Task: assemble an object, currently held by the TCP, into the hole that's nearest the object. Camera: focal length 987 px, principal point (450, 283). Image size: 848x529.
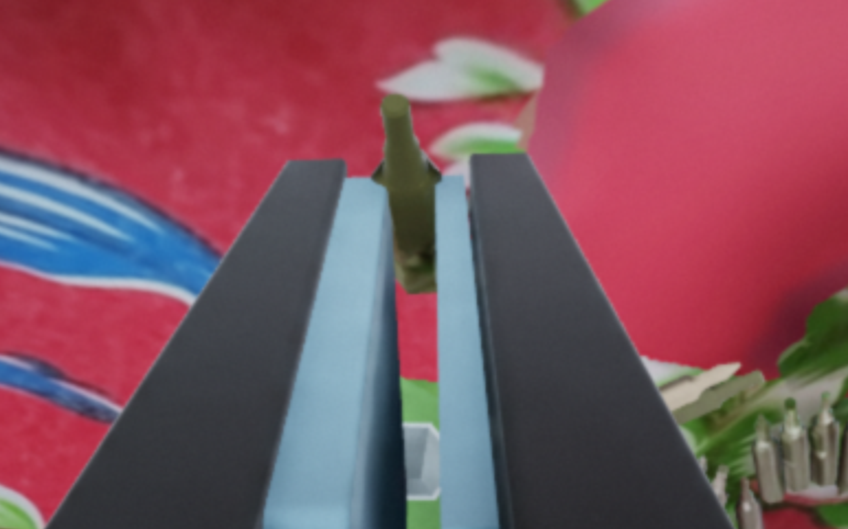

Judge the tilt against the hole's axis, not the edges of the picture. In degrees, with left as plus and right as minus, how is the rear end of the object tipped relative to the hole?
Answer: +6°

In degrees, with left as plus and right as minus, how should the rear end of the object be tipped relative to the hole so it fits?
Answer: -6°

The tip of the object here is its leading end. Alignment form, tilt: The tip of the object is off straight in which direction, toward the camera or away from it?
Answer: The tip is off straight by 10° away from the camera.

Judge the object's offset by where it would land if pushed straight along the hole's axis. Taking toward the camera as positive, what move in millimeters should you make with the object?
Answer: 2.9 mm
